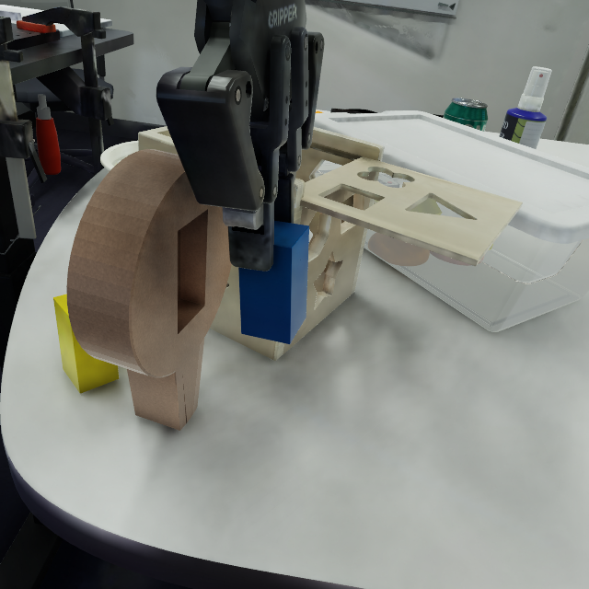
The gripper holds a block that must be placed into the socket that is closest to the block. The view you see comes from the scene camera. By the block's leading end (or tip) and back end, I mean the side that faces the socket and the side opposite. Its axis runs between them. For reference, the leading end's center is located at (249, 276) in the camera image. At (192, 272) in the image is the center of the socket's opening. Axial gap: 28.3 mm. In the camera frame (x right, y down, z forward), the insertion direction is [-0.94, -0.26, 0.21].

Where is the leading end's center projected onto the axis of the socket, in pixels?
(240, 285)
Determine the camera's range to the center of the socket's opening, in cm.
29.1 cm
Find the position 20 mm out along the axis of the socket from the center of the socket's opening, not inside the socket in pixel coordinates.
(226, 281)
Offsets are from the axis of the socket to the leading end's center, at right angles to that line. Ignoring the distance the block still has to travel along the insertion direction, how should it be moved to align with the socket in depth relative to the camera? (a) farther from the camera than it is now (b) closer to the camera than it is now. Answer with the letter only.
b
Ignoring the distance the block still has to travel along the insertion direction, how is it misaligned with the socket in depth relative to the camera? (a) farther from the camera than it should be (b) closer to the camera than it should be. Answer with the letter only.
a
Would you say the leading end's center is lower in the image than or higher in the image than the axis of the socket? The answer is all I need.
higher
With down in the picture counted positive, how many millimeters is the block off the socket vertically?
-6.0 mm
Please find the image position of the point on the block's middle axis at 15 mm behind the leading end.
(275, 281)
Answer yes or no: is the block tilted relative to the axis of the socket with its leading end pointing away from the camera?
yes
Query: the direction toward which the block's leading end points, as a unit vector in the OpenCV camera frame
[-0.95, -0.18, 0.27]
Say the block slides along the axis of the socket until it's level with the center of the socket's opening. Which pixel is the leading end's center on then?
(203, 264)
